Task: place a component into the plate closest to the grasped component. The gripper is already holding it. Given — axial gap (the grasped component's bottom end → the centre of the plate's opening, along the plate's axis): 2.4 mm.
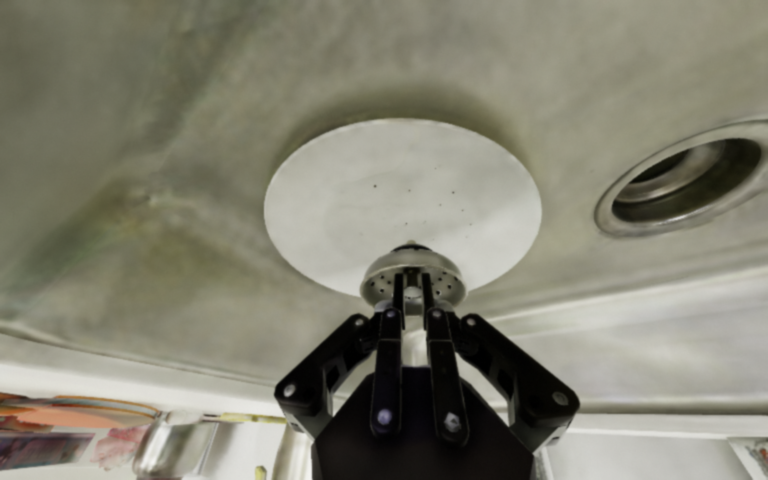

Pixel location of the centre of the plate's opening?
(401, 246)

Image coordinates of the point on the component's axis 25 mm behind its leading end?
(411, 265)

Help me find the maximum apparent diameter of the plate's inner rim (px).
258 px

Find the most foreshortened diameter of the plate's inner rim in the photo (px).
168 px

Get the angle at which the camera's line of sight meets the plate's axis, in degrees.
53 degrees

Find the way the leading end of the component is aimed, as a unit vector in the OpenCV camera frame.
[0.05, -0.77, 0.64]

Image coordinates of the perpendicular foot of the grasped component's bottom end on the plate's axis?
(401, 248)

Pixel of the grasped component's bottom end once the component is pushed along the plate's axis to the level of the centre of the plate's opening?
(411, 239)

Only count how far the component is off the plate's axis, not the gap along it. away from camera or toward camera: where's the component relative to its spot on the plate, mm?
toward camera, 10.8 mm

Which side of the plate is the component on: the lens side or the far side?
the lens side

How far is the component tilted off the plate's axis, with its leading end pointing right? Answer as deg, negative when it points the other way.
-1

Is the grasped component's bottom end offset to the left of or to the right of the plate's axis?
right

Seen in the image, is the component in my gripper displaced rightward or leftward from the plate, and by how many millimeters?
Rightward, 8.4 mm
